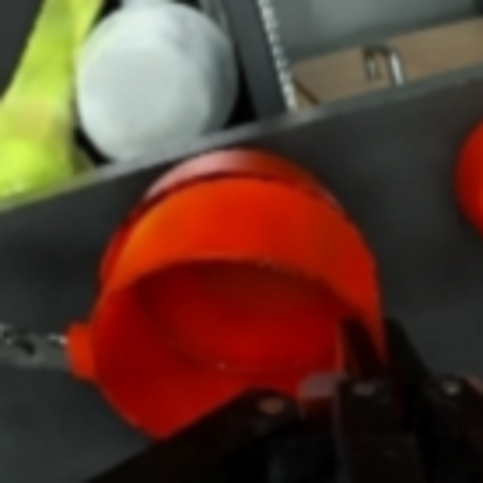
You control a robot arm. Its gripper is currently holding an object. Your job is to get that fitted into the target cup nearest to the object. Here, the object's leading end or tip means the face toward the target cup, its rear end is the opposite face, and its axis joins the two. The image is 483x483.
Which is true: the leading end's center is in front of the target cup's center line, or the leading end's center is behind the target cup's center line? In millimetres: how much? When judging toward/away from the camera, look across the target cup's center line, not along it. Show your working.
Leading end at (248, 285), target cup at (238, 310)
Gap along the axis ≈ 15.6 mm
Pushed straight in, it lands at (247, 265)
Its miss has a component of 45.0 px toward the viewer
Scale that way ≈ 3.03 px/mm
Offset = 45.0 / 3.03 = 14.9 mm
So: 14.9 mm in front
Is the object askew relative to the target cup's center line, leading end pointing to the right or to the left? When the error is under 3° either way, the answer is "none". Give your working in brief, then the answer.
Leading end at (248, 285)
30 mm back along its center line: (235, 362)
If it were straight, that would be at (250, 332)
The difference has a component of 14.8 px to the left
At about 4.16 px/mm, that's 14.8 / 4.16 = 3.6 mm
Its rear end leans asin(3.6 / 30) = 7° that way, so its leading end points to the right
So: right
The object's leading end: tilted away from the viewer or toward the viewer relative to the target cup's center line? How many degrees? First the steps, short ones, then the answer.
Leading end at (248, 285)
30 mm back along its center line: (235, 362)
If it were straight, that would be at (250, 332)
The difference has a component of 33.0 px away from the viewer
At about 3.66 px/mm, that's 33.0 / 3.66 = 9.0 mm
Its rear end leans asin(9.0 / 30) = 17° that way, so its leading end points toward the viewer
So: 17° toward
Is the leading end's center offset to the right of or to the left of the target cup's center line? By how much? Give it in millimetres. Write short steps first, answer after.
Leading end at (248, 285), target cup at (238, 310)
Gap along the axis ≈ 15.6 mm
Pushed straight in, it lands at (247, 265)
Its miss has a component of 10.1 px to the right
Scale that way ≈ 3.28 px/mm
Offset = 10.1 / 3.28 = 3.1 mm
So: 3.1 mm right
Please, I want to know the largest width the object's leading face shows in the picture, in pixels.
250
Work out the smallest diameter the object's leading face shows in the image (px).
192
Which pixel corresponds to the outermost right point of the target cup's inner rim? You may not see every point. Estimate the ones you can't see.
(373, 307)
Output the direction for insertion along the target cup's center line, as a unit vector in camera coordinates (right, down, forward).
[-0.04, -0.27, 0.96]
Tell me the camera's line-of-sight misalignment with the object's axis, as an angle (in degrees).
40
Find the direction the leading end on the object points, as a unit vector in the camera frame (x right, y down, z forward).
[0.08, -0.55, 0.83]
